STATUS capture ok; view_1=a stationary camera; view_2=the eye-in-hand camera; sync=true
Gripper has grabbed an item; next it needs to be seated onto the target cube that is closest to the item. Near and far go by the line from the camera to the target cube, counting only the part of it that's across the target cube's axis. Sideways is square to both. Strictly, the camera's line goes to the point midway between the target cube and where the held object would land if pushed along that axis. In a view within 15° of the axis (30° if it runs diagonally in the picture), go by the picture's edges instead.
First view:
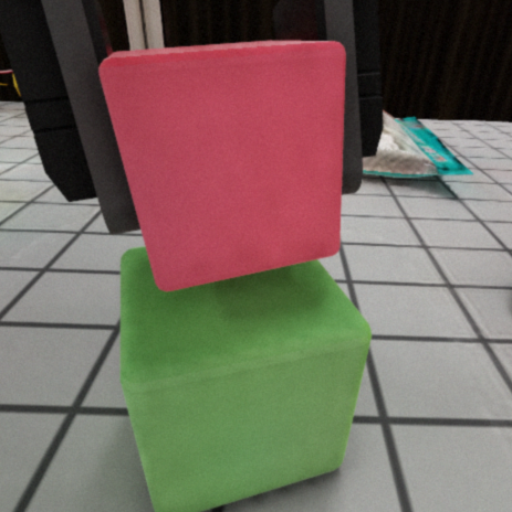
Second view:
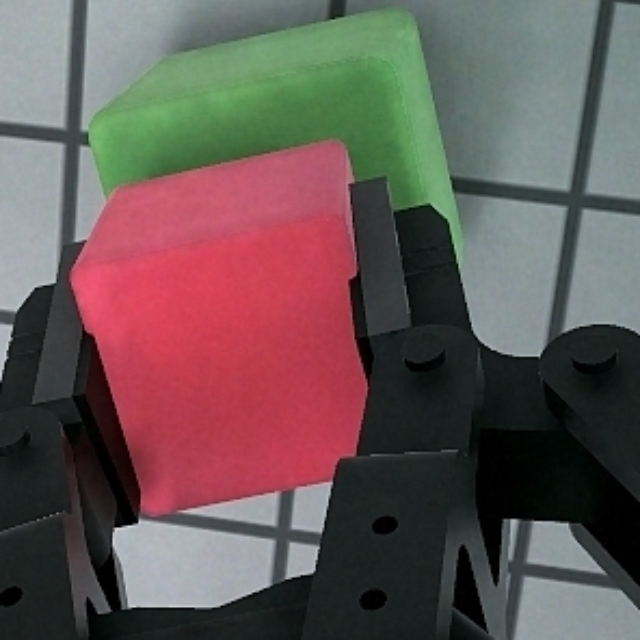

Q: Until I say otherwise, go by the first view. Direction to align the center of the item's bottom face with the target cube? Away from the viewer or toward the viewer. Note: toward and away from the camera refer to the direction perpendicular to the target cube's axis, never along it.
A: toward
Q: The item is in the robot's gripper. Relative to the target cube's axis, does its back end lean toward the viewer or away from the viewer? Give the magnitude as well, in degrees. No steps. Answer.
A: away, 1°
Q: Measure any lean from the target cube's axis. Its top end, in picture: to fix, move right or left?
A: right
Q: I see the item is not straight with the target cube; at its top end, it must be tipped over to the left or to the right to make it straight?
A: It must be tipped to the right.
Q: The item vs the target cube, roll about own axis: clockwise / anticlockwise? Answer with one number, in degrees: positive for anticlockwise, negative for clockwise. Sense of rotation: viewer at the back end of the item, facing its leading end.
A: 0
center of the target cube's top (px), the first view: (232, 280)
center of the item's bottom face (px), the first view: (234, 236)
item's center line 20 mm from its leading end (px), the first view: (222, 144)
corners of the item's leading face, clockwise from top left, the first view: (149, 220), (283, 197), (342, 257), (158, 297)
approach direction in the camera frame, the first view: [-0.04, 0.83, 0.55]
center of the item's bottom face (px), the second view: (255, 273)
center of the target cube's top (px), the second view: (269, 237)
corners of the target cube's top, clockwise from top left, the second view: (84, 123), (387, 59), (451, 348), (162, 399)
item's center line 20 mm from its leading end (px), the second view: (246, 324)
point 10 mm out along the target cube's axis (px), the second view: (259, 257)
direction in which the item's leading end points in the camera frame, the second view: [0.03, -0.32, 0.95]
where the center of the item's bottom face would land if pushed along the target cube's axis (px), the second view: (265, 252)
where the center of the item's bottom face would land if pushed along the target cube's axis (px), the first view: (235, 274)
